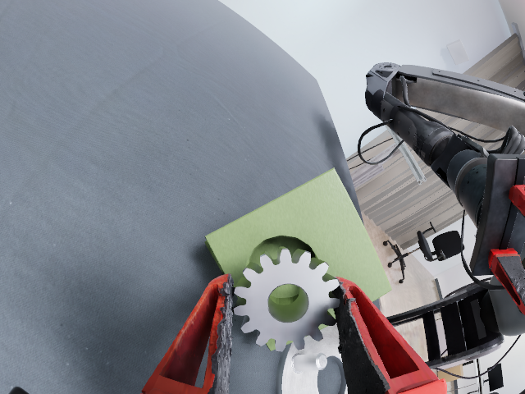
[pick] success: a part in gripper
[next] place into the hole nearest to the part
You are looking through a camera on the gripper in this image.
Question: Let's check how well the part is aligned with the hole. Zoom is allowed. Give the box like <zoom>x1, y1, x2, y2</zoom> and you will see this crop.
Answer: <zoom>210, 200, 370, 360</zoom>
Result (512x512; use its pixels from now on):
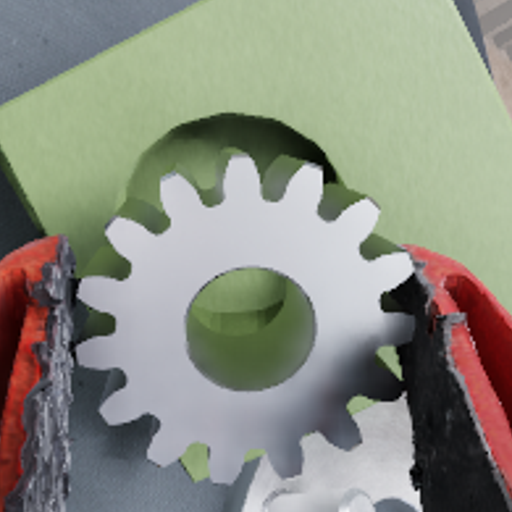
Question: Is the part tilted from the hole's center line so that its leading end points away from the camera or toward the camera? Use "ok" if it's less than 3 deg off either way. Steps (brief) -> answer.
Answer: If it were straight, the part would be seen about 19° from end-on
It's seen about 13° from end-on
Its tail end leans 19 - 13 = 6° toward the camera, so its leading end points away from the camera
Final answer: away
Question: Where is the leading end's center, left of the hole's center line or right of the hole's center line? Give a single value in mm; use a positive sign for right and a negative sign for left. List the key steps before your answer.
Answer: Leading end at (236,287), hole at (232,231)
Gap along the axis ≈ 24.8 mm
Pushed straight in, it lands at (236,243)
Its miss has a component of 3.5 px right
Scale that way ≈ 5.53 px/mm
Offset = 3.5 / 5.53 = 0.6 mm
Final answer: 0.6
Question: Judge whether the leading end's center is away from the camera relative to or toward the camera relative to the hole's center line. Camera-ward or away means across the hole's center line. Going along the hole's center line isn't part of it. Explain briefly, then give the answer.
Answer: Leading end at (236,287), hole at (232,231)
Gap along the axis ≈ 24.8 mm
Pushed straight in, it lands at (236,243)
Its miss has a component of 12.0 px away from the camera
Scale that way ≈ 5.25 px/mm
Offset = 12.0 / 5.25 = 2.3 mm
Final answer: away
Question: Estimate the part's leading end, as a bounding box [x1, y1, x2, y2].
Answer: [96, 148, 375, 415]
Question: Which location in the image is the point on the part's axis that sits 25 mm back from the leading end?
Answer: (250,329)
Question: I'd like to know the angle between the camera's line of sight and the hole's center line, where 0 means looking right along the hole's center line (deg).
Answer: 15 deg
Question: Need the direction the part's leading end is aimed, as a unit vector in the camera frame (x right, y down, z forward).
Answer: [0.02, 0.18, 0.98]
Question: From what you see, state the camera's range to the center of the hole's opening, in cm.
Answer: 14.1 cm
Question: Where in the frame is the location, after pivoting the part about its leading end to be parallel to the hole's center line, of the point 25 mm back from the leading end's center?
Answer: (236,353)
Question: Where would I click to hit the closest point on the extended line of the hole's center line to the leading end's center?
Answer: (232,273)
